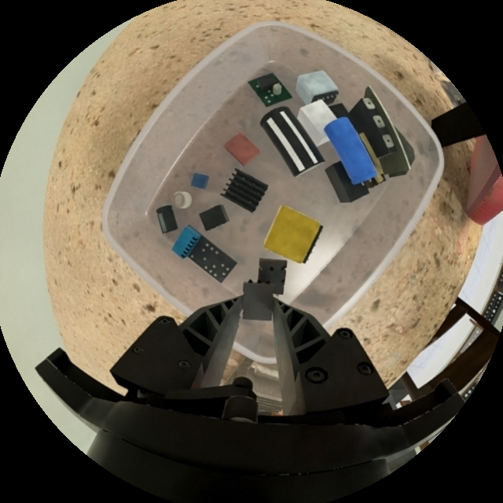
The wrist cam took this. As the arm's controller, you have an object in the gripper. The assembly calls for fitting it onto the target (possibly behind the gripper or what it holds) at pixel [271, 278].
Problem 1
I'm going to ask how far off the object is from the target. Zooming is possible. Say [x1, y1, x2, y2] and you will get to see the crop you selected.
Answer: [210, 240, 330, 360]
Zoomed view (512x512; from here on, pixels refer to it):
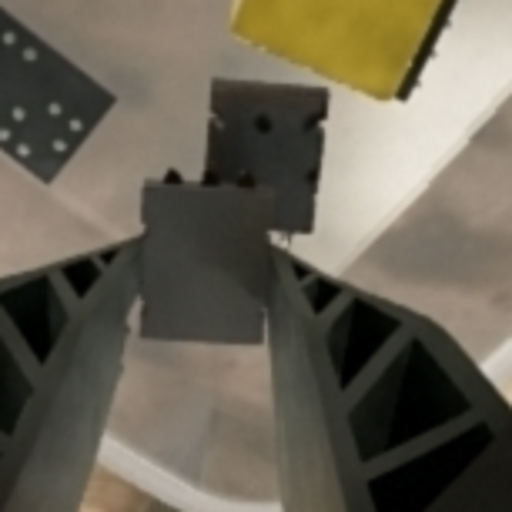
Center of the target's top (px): (263, 163)
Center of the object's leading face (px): (206, 258)
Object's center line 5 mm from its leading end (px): (204, 271)
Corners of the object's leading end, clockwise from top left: (145, 177), (273, 184), (262, 332), (142, 325)
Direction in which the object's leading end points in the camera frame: [0.08, -0.13, 0.99]
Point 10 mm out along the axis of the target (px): (263, 187)
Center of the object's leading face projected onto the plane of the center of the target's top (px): (211, 221)
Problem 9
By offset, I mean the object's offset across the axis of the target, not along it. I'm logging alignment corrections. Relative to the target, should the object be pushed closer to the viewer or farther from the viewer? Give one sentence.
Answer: It should be pushed closer to the viewer.
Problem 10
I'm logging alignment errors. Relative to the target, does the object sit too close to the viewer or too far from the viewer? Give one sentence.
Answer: It sits too far from the viewer.
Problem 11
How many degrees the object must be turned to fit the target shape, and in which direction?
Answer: 1.9° clockwise
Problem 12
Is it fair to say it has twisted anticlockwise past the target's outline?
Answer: Yes
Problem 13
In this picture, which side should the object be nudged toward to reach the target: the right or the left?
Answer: It should be nudged toward the right.
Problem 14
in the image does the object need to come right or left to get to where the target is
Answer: right
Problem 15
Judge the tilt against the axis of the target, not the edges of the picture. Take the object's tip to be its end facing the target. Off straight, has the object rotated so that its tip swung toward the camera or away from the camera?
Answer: Away from the camera
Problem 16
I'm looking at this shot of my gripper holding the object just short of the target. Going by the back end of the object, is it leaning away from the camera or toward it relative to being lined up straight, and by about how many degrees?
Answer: Toward the camera, 6.4°
